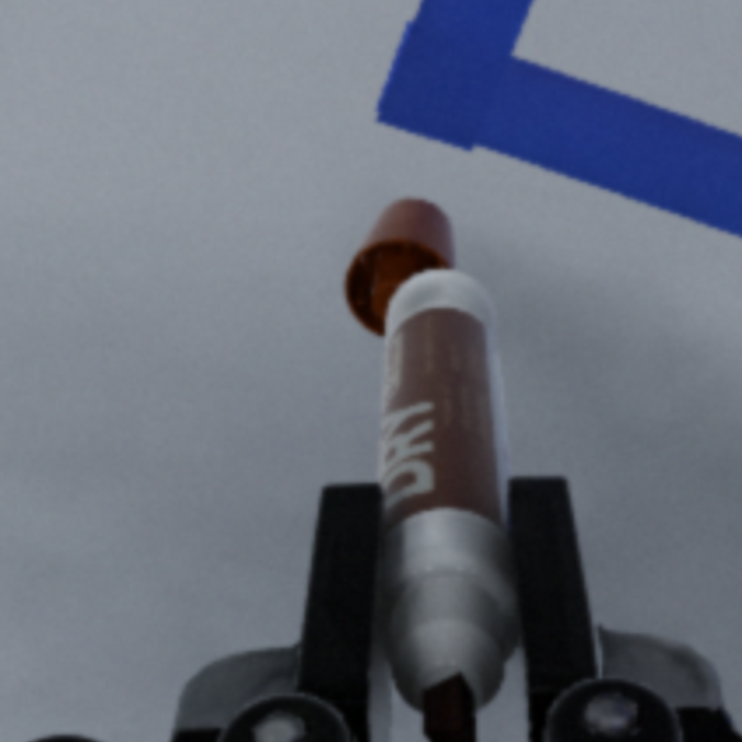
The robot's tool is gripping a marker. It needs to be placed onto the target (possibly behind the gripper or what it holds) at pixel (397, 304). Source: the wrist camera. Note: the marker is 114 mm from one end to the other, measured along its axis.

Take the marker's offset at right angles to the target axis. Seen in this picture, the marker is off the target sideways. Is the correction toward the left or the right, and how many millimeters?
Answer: Toward the left, 7.6 mm

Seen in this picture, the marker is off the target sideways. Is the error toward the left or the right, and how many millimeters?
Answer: Toward the right, 7.6 mm

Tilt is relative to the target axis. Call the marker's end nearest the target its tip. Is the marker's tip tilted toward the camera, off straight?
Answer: No.

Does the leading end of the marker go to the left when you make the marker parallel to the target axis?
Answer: No

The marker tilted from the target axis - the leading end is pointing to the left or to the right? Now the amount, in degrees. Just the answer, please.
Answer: Left, 4°

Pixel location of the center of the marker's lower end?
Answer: (441, 319)

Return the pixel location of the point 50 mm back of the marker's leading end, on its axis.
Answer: (443, 456)

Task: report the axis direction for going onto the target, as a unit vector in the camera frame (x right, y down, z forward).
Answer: [0.08, -0.38, 0.92]

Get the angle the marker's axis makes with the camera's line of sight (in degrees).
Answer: 21°

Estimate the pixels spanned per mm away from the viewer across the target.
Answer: 5.4

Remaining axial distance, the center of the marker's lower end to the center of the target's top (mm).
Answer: 4.5 mm

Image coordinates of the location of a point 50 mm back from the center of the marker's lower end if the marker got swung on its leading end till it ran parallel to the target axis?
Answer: (411, 490)

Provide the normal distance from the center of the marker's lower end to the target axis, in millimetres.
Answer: 7.7 mm
